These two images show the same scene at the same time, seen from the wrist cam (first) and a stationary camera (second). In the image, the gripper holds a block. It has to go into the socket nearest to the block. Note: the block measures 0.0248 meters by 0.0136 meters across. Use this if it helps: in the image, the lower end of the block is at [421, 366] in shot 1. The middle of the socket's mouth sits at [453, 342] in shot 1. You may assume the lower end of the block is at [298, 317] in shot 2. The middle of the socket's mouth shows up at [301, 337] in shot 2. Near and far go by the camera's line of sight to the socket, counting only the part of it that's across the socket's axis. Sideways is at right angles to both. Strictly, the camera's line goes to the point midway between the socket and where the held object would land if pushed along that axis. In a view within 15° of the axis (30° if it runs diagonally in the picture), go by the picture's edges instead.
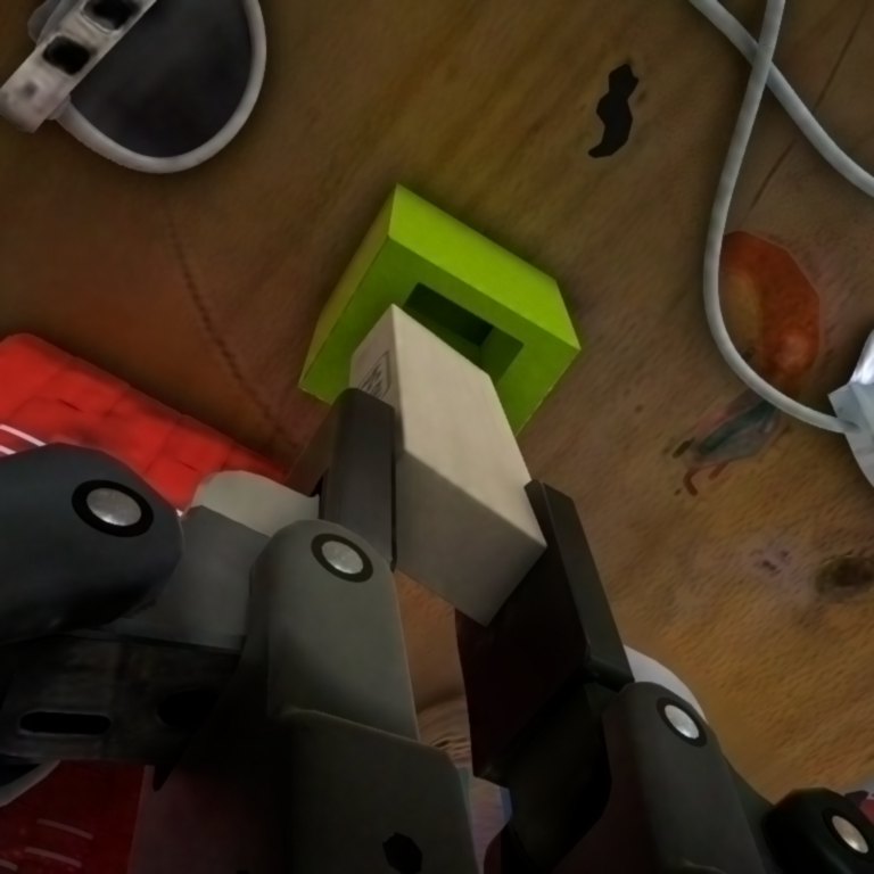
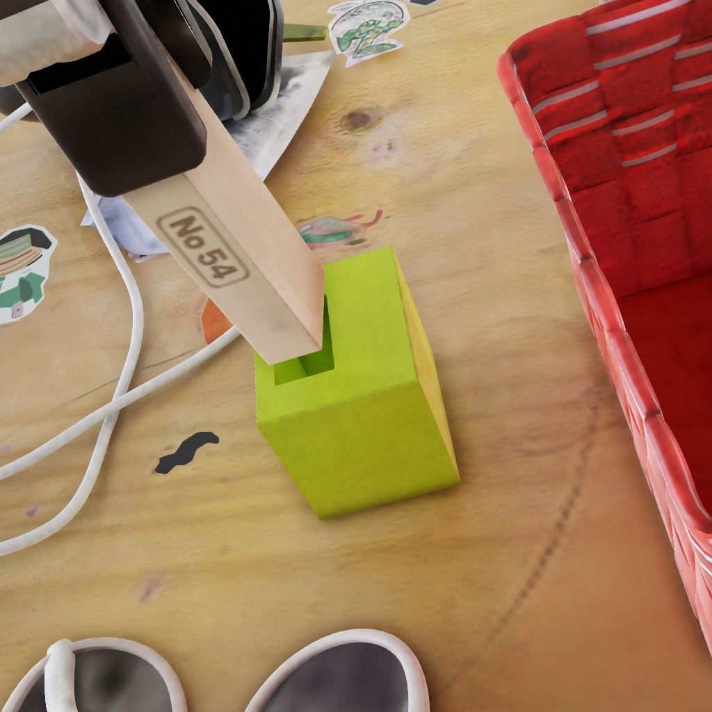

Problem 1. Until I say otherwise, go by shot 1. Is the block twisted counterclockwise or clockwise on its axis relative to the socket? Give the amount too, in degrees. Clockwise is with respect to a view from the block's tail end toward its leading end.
clockwise, 7°

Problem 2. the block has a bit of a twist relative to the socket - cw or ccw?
cw

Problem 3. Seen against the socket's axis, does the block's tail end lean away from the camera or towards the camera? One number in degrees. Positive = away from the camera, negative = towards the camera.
-7

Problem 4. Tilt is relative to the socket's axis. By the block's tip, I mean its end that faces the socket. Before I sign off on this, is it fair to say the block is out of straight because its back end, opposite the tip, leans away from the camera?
No

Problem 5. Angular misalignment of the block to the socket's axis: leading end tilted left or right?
left

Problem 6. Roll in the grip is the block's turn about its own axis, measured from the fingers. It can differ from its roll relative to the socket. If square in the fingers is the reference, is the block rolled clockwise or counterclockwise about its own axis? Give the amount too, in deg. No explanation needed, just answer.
clockwise, 7°

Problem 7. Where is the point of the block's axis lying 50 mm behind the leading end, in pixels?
[438, 465]

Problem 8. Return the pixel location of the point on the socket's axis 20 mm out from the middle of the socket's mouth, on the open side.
[455, 382]

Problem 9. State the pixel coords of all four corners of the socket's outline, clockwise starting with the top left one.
[418, 281], [525, 344], [485, 399], [381, 340]

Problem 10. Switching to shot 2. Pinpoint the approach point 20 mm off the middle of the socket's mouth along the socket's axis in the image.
[271, 282]

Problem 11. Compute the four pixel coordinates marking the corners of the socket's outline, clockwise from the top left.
[271, 309], [326, 292], [334, 369], [274, 386]

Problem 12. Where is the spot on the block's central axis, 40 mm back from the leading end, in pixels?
[204, 196]

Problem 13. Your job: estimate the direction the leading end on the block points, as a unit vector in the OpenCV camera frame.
[0.42, 0.57, 0.70]

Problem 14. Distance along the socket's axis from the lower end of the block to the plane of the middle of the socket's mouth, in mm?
12.5 mm

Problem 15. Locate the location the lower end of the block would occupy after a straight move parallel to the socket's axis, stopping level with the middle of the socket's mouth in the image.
[315, 350]

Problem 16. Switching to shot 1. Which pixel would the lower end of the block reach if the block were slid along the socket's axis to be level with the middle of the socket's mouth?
[421, 342]
